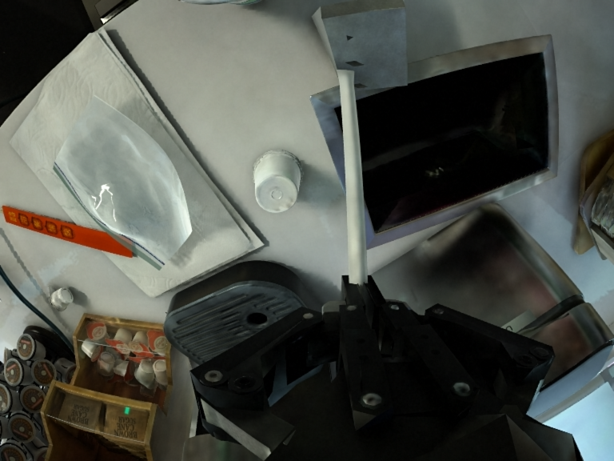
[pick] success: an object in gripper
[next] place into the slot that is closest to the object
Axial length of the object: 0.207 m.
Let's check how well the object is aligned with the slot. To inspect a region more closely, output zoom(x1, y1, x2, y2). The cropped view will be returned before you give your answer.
zoom(290, 40, 390, 140)
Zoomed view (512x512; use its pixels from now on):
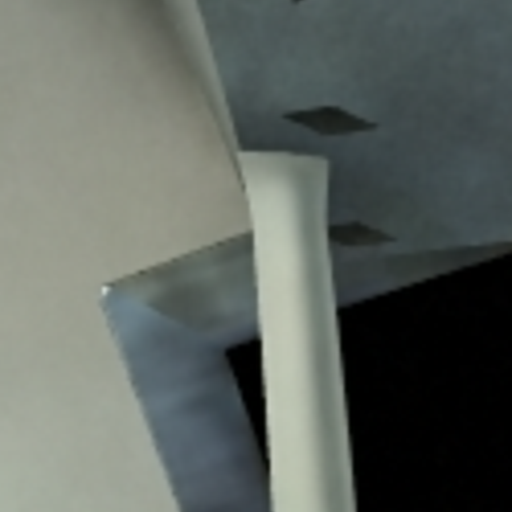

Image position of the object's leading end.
(283, 154)

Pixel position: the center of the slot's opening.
(330, 121)

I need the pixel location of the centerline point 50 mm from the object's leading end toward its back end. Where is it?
(310, 441)

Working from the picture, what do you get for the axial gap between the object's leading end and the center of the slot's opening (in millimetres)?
5.8 mm

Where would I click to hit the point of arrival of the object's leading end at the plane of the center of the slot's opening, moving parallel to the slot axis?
(279, 125)

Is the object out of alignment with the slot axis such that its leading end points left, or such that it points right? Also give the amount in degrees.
right, 0.6°

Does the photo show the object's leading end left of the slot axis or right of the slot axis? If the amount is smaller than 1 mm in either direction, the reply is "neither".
left

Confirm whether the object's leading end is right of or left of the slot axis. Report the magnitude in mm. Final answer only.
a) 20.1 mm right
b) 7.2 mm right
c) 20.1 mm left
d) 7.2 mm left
d
